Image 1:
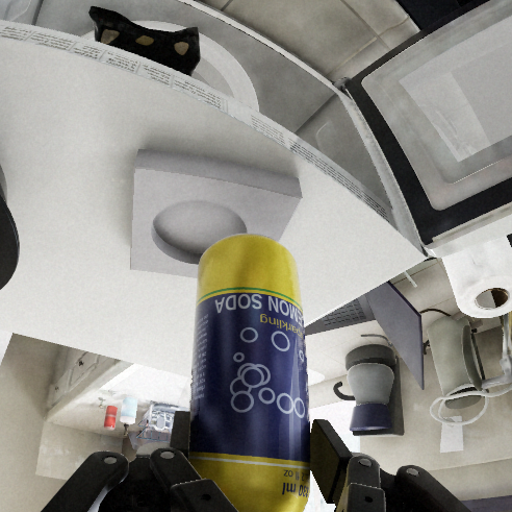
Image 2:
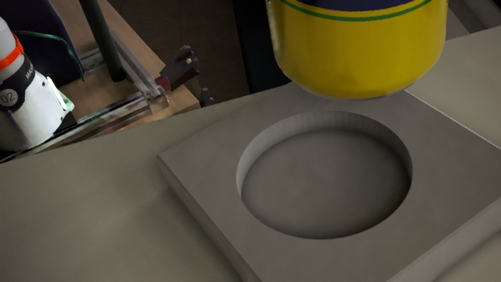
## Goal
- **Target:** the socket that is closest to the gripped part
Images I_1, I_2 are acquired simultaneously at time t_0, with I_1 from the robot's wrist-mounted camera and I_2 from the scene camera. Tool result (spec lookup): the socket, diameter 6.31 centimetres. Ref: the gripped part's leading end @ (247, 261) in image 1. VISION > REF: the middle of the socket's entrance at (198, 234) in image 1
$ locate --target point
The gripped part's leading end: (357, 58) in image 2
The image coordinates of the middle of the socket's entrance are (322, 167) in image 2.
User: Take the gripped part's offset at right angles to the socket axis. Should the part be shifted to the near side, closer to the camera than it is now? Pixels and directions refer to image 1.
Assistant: No
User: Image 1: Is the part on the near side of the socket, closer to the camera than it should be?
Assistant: Yes
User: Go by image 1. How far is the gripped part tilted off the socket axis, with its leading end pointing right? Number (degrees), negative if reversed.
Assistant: -1
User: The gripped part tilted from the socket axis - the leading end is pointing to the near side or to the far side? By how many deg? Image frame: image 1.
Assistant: 1 degree to the far side
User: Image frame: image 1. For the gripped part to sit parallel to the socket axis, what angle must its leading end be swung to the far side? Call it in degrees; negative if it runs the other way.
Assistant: -1
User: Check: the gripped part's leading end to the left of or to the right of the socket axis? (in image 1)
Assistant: right
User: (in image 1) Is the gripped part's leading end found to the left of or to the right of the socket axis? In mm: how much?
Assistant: 31 mm right
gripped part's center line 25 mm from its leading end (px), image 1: (248, 295)
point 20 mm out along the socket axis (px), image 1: (197, 257)
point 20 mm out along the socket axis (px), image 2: (318, 127)
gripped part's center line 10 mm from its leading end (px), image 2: (356, 34)
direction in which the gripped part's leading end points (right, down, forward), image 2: [0.16, 0.73, 0.66]
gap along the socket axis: 27 mm
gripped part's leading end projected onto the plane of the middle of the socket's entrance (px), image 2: (358, 114)
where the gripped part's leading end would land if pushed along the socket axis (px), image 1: (246, 230)
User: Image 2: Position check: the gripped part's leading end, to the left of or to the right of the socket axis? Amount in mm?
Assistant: 15 mm right
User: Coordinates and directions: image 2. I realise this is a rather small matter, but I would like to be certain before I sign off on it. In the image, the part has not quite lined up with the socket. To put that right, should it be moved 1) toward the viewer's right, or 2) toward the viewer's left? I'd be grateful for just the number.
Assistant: 2
